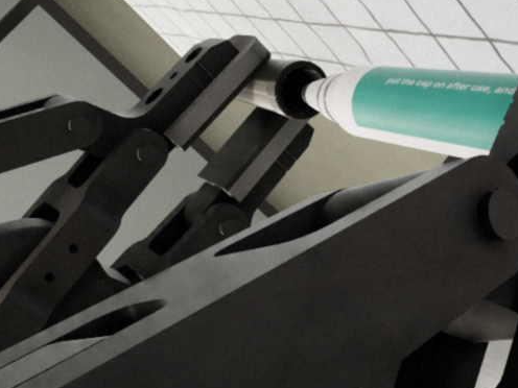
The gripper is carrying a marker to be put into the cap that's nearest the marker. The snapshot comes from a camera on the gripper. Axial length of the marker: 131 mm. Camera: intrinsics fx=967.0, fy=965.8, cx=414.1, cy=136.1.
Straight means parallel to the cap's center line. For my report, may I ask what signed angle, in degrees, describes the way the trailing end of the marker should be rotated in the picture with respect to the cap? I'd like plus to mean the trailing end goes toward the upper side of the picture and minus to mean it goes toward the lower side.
-2°
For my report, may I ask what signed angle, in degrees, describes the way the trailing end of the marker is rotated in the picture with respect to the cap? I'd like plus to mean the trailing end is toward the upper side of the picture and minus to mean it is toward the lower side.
+2°
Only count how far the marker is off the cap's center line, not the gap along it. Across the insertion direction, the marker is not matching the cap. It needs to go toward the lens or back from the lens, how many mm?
Back from the lens, 7.9 mm.
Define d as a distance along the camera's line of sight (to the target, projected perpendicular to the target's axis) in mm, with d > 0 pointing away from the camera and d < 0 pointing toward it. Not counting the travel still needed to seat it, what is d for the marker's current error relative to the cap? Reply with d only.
-7.9
